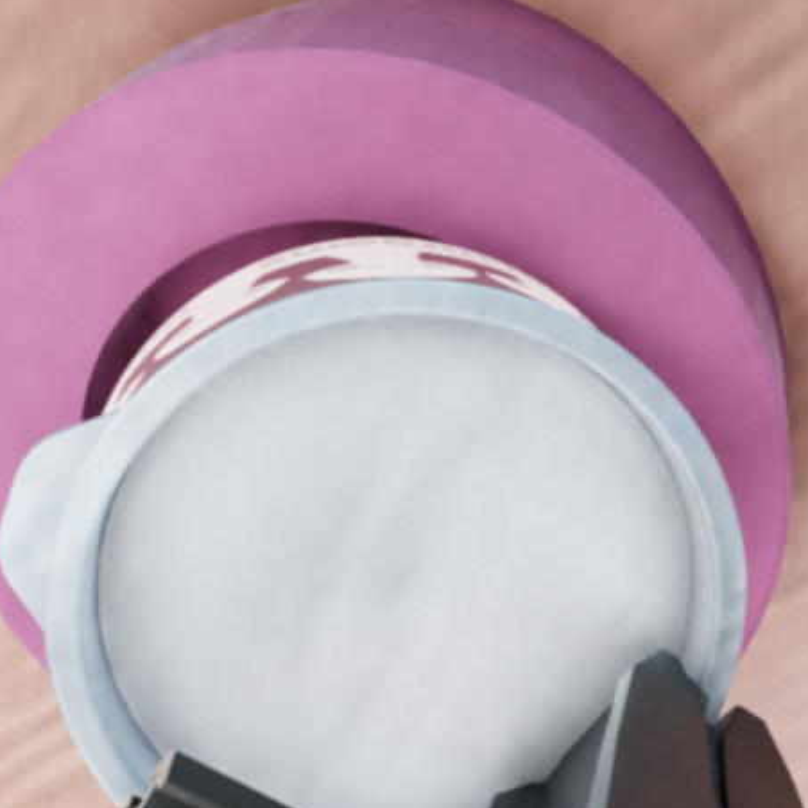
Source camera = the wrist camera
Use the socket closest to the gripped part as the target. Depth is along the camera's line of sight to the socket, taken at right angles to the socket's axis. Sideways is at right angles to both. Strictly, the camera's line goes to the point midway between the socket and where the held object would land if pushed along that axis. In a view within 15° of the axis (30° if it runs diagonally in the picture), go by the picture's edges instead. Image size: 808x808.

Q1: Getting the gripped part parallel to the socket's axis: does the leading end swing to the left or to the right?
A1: right
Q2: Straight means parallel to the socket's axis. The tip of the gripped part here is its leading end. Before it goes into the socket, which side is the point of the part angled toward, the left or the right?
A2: It's angled toward the left.
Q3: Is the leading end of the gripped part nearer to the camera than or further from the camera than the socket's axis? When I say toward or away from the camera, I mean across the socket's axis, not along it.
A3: nearer
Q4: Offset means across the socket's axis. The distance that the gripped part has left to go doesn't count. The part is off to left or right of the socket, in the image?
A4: Right
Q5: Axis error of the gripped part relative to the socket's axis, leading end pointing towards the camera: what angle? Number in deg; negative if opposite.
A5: -16
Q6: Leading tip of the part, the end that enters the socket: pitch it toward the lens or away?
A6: Toward the lens
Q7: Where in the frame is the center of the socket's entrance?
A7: (364, 493)
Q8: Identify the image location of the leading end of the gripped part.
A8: (389, 526)
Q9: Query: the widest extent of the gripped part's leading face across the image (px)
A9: 583
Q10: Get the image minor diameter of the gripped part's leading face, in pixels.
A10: 545
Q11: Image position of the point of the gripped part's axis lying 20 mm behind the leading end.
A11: (403, 583)
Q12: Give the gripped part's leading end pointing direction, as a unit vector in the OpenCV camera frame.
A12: [-0.26, -0.35, 0.90]
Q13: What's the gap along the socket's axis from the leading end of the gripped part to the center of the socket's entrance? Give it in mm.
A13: 12 mm
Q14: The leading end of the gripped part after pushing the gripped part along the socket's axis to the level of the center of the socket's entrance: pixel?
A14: (407, 480)
